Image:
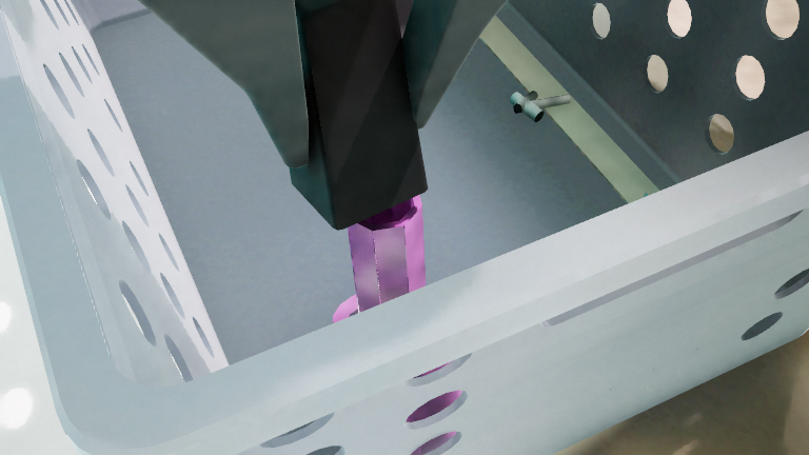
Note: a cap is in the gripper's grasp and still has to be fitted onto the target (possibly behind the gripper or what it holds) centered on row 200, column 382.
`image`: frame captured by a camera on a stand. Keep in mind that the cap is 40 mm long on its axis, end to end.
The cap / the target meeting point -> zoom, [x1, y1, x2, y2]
[130, 0, 560, 430]
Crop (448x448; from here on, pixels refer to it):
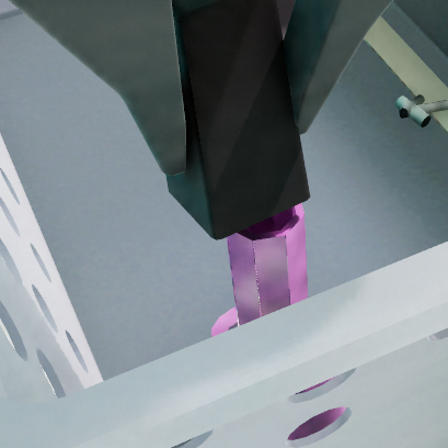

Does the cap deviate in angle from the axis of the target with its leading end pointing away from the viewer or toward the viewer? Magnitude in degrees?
Toward, 9°

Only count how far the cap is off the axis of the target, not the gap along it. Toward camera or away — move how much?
2 mm toward the camera.

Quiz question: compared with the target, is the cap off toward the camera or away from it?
Away from it

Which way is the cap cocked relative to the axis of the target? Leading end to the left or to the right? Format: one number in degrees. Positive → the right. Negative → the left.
2

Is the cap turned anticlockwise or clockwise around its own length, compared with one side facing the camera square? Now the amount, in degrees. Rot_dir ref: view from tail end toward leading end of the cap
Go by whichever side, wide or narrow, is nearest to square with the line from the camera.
Anticlockwise, 24°

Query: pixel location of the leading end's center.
(237, 192)

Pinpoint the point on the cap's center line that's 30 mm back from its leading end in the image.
(212, 40)

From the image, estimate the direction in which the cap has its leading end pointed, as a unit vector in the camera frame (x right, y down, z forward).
[0.10, 0.77, 0.63]

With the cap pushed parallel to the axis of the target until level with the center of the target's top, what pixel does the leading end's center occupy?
(239, 204)

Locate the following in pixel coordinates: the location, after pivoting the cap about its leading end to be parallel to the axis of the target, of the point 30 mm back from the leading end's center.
(222, 56)

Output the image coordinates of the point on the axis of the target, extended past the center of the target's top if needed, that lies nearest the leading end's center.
(261, 196)

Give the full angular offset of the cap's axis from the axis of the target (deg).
10°
